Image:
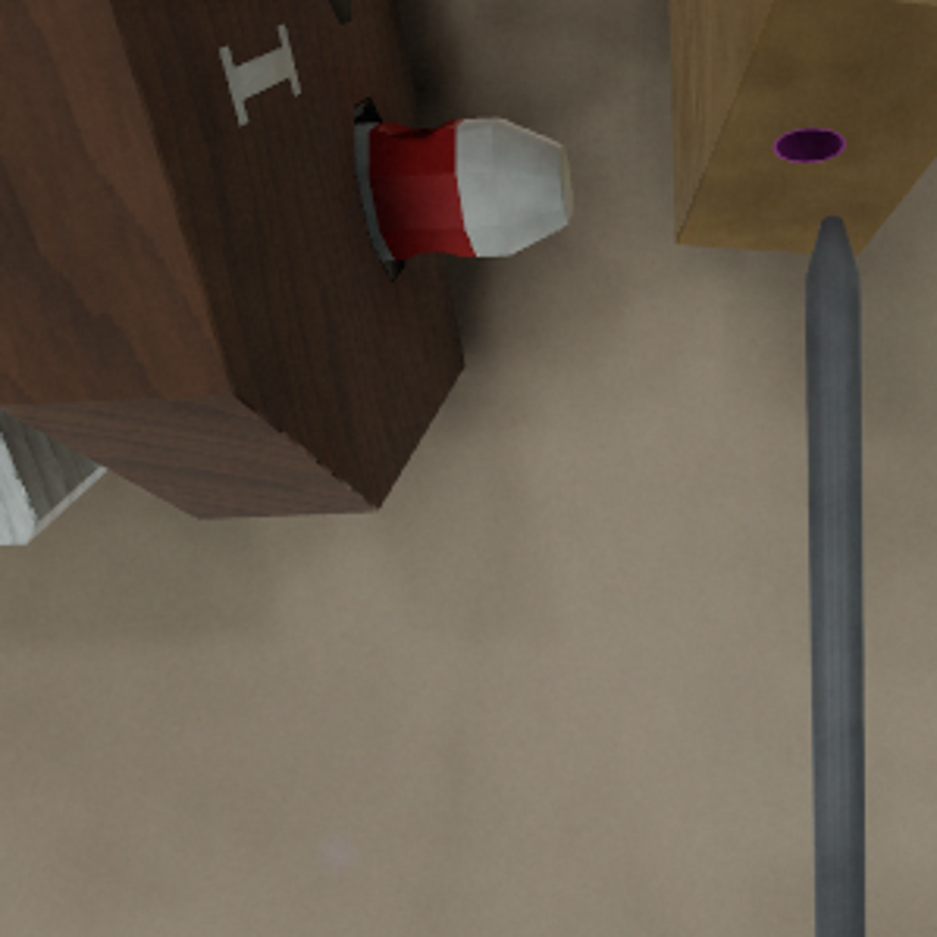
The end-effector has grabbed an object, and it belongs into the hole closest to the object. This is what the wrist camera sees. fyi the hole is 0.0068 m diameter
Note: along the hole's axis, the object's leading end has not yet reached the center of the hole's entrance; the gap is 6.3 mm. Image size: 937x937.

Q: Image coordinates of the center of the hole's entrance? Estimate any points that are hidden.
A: [809, 146]

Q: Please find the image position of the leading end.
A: [832, 218]

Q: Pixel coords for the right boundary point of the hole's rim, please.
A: [842, 144]

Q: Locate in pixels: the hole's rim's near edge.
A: [809, 129]

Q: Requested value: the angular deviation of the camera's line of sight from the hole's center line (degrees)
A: 67

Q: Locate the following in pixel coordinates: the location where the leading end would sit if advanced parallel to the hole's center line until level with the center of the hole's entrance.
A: [831, 152]

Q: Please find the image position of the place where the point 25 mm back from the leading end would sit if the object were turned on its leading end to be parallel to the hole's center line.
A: [832, 471]

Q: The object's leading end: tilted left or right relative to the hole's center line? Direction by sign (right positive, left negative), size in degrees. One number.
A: -1

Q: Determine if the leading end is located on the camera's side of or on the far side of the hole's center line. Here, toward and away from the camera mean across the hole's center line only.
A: Far side
